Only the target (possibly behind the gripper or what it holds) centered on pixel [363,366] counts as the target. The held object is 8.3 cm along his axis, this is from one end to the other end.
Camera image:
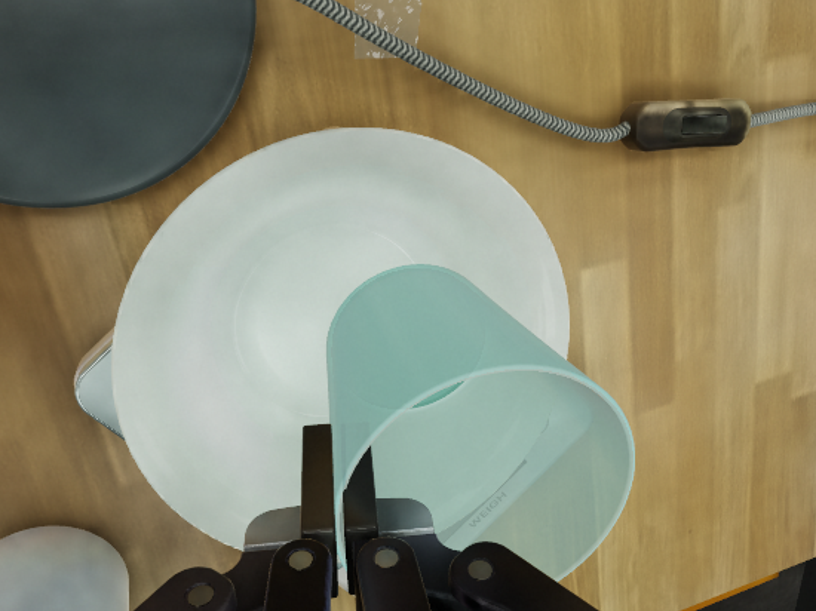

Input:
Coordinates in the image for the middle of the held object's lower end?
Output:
[409, 340]
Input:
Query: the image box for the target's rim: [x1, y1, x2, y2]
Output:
[122, 136, 562, 557]
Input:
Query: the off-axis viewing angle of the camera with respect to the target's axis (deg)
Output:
26°
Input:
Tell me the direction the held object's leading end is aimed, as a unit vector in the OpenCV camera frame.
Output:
[-0.27, -0.44, 0.86]
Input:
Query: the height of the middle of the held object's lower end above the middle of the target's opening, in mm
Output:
4.5 mm
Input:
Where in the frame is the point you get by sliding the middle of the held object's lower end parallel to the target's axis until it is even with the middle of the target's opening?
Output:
[405, 335]
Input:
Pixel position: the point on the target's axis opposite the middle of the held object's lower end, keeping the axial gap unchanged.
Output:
[366, 371]
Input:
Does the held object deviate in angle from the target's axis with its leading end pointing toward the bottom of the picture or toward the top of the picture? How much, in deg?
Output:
Up, 8°
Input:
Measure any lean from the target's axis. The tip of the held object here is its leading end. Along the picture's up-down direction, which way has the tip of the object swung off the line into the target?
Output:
Upward
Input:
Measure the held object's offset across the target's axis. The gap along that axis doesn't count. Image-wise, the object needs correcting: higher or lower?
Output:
Lower
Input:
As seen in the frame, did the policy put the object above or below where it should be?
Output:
Above
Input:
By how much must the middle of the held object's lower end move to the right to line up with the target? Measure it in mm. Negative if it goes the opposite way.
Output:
-15.2
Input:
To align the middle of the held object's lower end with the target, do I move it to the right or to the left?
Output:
Left
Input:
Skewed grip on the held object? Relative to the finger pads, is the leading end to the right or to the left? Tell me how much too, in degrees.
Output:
Left, 7°
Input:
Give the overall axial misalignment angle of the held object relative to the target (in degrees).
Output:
8°
